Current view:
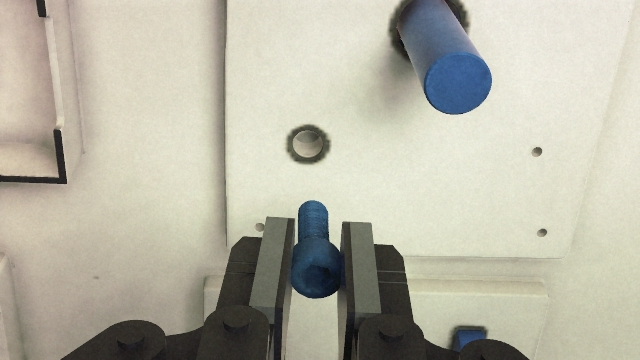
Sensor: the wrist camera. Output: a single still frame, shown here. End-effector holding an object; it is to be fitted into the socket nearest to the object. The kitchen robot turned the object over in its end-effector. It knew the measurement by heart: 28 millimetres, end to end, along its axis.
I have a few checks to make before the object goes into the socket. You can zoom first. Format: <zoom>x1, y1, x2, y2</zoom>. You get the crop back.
<zoom>180, 100, 430, 350</zoom>
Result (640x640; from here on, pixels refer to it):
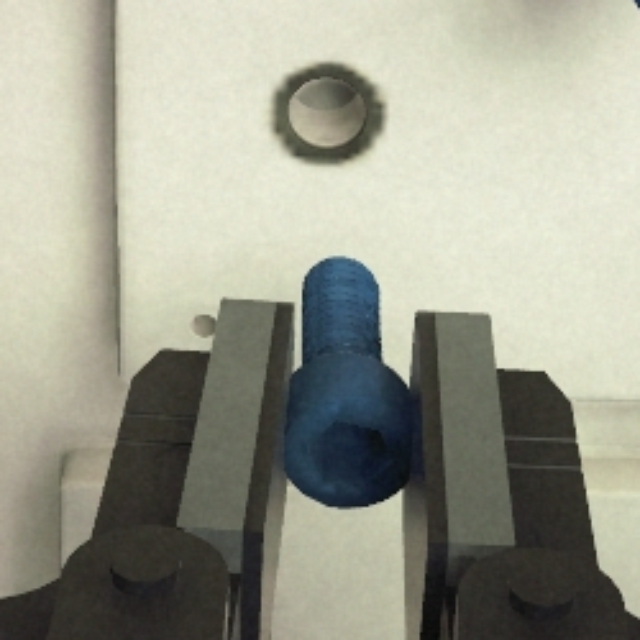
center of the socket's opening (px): (326, 115)
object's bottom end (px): (340, 289)
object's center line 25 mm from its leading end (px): (348, 437)
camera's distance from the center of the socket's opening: 22.8 cm
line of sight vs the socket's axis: 27°
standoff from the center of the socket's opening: 33.1 mm
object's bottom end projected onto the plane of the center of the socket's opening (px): (330, 137)
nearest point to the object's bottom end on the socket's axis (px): (337, 265)
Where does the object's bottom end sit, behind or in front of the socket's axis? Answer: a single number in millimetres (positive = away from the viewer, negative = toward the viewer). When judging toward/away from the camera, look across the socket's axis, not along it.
2.9
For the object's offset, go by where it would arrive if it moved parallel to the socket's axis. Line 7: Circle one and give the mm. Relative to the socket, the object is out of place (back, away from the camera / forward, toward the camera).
Back, away from the camera, 2.9 mm
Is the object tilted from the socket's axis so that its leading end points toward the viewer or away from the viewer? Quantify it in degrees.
0°
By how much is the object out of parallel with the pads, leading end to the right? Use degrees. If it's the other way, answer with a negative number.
-3
